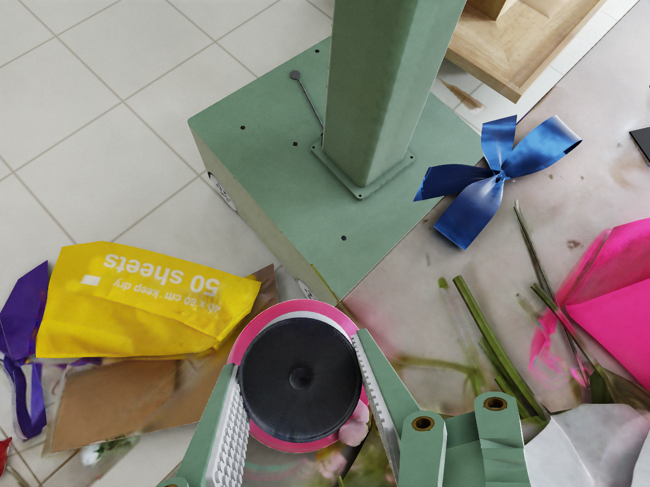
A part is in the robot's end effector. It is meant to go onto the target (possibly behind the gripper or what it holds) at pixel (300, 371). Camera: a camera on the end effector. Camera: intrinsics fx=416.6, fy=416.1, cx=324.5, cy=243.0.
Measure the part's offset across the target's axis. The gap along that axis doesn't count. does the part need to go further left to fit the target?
yes
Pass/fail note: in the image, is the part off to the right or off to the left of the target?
Off to the right
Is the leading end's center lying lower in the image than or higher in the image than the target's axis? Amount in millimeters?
0 mm
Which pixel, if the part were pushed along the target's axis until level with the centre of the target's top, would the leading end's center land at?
(302, 371)
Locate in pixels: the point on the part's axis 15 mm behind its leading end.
(301, 374)
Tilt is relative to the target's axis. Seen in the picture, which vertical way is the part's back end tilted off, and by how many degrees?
Down, 19°
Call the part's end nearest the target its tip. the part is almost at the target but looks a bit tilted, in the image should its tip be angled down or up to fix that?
its tip should be angled down.
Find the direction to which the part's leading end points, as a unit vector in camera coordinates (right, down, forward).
[-0.02, 0.05, 1.00]
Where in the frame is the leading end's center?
(302, 366)
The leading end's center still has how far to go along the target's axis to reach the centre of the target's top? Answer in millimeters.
Hard to tell when looking along the axis: probably 15 to 39 mm. A look from the side would help.
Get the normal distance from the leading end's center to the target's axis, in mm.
1
